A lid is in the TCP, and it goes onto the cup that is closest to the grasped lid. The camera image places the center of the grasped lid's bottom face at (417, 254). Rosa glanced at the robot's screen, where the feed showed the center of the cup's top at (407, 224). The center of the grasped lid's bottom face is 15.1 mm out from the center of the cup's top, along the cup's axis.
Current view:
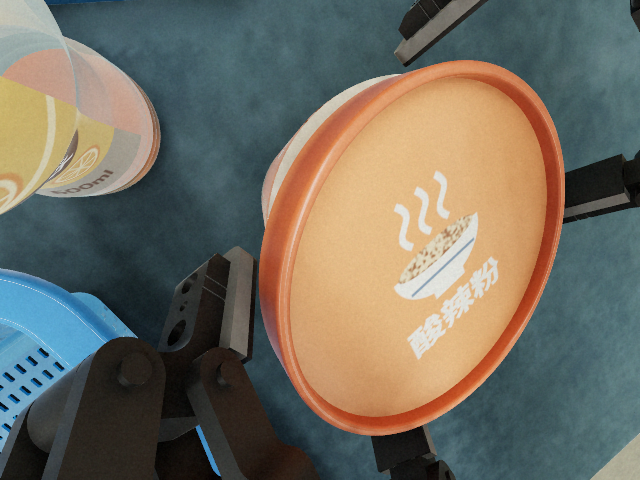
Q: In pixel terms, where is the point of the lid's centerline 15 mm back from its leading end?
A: (451, 269)
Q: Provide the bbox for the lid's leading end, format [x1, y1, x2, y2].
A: [258, 72, 521, 402]
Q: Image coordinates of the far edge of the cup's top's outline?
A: (509, 263)
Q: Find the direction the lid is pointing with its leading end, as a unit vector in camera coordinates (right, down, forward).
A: [-0.49, -0.27, 0.83]
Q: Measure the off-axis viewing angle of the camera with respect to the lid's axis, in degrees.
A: 49°
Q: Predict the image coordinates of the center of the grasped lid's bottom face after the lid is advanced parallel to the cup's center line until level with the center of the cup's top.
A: (396, 245)
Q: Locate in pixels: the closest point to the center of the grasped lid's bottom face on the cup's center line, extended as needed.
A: (429, 231)
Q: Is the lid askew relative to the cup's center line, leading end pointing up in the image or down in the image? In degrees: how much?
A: 0°
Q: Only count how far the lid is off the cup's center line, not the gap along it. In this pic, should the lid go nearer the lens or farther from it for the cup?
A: Farther
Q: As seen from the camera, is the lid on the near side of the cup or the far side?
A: near
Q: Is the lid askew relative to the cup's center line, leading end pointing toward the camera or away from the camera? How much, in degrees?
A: Toward, 14°
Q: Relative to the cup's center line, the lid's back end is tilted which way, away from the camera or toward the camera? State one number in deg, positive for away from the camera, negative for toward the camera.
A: 14
